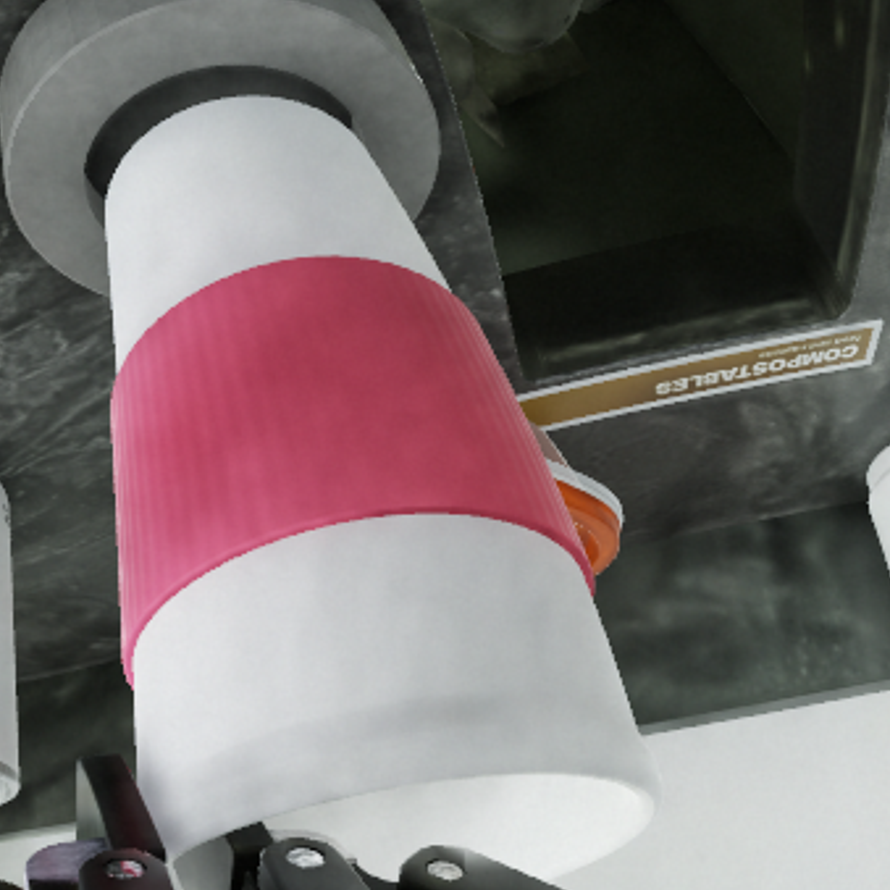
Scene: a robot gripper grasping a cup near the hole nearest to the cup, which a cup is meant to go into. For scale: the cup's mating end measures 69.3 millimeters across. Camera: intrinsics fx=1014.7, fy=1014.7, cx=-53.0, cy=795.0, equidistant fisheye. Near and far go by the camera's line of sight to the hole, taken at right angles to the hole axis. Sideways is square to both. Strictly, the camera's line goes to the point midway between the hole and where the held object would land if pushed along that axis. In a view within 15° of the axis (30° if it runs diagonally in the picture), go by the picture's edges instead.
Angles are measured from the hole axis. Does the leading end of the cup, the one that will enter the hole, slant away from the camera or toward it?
away
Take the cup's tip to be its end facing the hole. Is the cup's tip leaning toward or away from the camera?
It's leaning away from the camera.
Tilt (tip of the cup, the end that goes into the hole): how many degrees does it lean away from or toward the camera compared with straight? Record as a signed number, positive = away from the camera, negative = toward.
5°
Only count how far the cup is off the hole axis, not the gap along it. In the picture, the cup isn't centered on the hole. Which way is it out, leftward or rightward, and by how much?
Rightward, 1.8 mm
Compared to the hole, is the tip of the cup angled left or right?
Left.
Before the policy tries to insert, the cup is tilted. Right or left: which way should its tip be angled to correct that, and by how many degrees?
Right, 2 degrees
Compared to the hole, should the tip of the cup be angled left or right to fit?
Right.
